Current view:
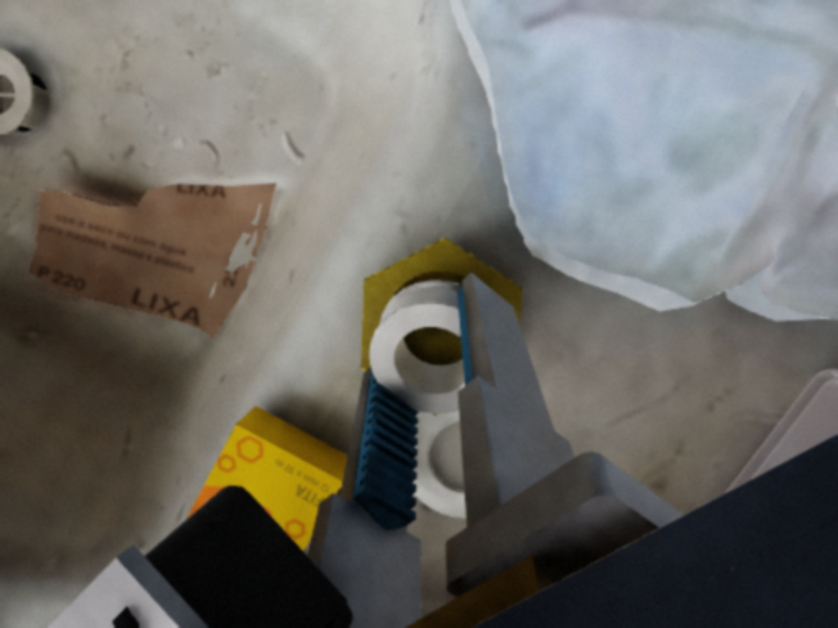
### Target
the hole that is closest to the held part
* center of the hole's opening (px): (440, 328)
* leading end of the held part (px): (438, 334)
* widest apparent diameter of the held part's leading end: 119 px
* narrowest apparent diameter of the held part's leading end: 103 px
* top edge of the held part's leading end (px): (436, 279)
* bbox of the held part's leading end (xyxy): [380, 279, 498, 384]
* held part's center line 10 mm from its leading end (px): (435, 351)
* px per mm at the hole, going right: 3.1
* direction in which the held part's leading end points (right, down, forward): [0.13, -0.45, 0.88]
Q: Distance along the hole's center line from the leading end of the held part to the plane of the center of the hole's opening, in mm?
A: Can't tell exactly from nearly end-on: about 3 to 21 mm. A look from the side would help.
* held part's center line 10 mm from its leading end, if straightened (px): (438, 340)
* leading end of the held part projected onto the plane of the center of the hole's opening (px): (438, 329)
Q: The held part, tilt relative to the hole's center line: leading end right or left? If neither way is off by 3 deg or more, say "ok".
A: right
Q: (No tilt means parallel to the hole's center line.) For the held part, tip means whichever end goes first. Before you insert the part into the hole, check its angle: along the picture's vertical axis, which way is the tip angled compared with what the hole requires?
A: Up
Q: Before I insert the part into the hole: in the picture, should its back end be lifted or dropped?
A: Lifted
